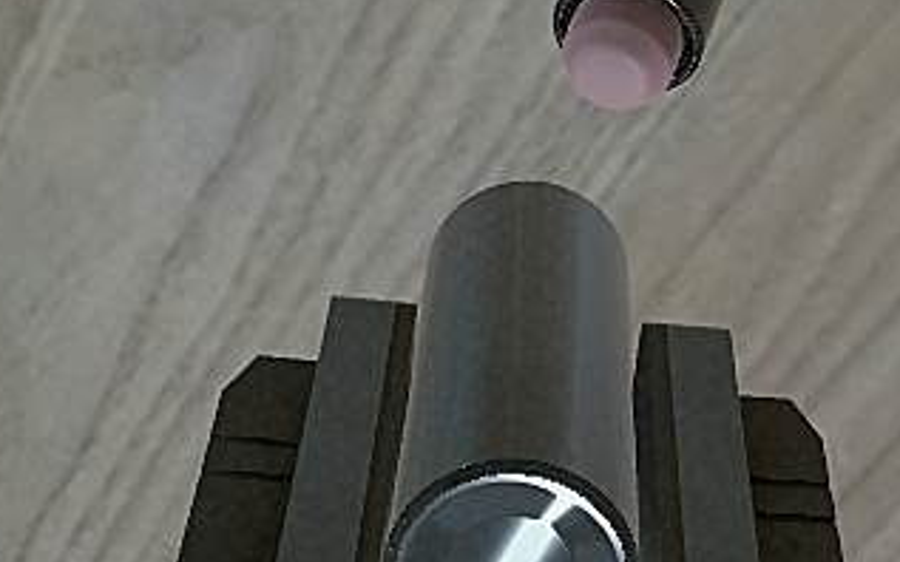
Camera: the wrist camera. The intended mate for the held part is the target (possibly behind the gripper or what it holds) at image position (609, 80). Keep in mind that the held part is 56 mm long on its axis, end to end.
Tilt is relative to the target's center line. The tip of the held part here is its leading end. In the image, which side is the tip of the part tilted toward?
Left
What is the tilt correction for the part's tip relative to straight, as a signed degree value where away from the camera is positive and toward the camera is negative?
-28°
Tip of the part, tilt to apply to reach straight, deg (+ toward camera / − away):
28°
